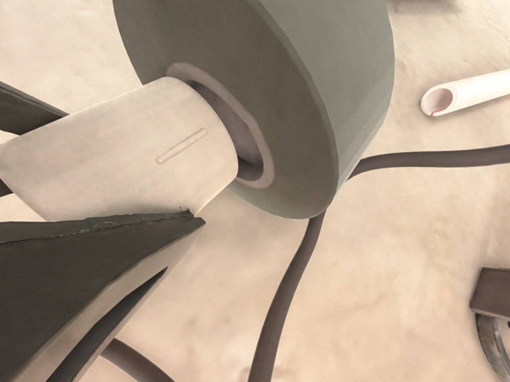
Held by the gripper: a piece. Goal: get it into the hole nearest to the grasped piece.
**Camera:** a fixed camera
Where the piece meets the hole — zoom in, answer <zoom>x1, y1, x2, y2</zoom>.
<zoom>70, 0, 380, 310</zoom>
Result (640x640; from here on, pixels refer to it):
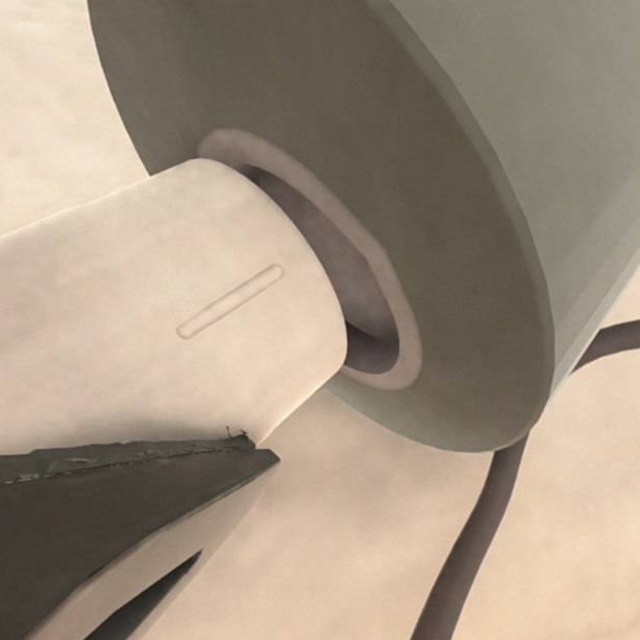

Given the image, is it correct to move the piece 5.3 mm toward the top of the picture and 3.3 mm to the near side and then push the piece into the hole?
Not yet. That move goes the wrong way. Tilt the piece's rear end 5° toward the bottom of the picture and 6° to the far side, pivoting on its leading end. Shift the piece 5.3 mm toward the bottom of the picture and 3.3 mm to the near side. Then push it straight in.

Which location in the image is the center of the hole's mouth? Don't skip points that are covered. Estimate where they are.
(306, 288)

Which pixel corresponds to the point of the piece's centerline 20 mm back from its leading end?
(169, 346)

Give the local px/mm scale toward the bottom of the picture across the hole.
5.7

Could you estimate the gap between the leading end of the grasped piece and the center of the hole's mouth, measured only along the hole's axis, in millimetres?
4.2

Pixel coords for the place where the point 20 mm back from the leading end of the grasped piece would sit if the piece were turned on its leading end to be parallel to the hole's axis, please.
(176, 355)

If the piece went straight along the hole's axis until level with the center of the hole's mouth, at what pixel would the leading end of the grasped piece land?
(281, 269)
